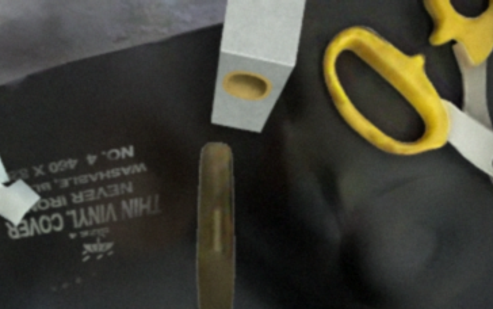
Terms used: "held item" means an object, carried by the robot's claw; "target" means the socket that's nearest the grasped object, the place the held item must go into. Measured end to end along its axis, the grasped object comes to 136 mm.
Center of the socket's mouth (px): (246, 86)
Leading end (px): (216, 147)
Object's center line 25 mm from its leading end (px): (215, 209)
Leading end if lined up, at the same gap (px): (235, 160)
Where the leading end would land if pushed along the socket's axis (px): (228, 67)
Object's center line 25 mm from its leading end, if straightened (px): (206, 212)
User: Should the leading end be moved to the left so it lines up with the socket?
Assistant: No
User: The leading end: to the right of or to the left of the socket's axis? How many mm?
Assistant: 8.4 mm left
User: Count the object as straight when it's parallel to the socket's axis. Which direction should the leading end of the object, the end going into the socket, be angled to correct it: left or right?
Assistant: right
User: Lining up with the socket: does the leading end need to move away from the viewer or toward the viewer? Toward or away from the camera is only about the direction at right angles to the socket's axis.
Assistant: Away
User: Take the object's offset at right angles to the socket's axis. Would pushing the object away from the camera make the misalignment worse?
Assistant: No
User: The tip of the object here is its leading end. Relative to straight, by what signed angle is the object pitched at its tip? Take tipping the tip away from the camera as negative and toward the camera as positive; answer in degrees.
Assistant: -11°
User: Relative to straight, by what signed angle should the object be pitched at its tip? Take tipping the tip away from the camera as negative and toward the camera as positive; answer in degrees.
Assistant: +11°
